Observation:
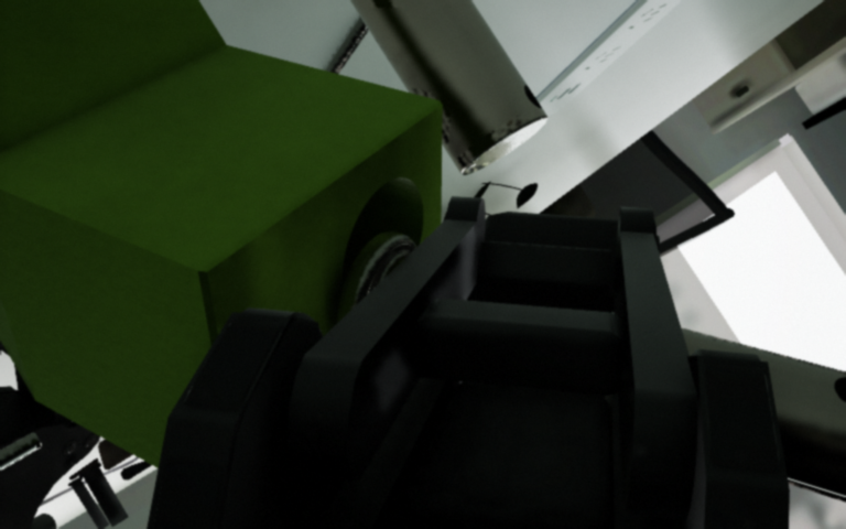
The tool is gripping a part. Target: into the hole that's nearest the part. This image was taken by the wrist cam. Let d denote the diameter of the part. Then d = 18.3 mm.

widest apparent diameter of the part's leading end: 138 px
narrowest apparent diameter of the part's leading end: 59 px

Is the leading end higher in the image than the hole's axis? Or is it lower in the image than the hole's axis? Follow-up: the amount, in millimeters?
lower, 6.8 mm
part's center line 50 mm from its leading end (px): (759, 410)
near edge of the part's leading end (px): (340, 287)
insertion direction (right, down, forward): [-0.85, -0.30, 0.43]
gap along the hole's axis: 1.0 mm

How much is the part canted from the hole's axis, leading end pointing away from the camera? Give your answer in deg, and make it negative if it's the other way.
-3.1

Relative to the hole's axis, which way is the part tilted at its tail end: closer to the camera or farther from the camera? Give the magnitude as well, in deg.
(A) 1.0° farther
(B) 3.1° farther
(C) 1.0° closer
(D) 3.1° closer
B
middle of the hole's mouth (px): (385, 248)

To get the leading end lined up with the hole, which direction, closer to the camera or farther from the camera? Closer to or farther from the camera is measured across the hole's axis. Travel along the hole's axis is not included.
farther

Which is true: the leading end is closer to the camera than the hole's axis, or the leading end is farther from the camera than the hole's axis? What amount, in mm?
closer, 0.9 mm
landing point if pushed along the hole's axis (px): (364, 294)
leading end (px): (370, 296)

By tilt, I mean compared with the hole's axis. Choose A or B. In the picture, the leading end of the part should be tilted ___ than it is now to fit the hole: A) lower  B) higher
B

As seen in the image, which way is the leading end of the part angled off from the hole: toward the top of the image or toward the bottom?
bottom
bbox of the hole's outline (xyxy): [342, 178, 423, 316]
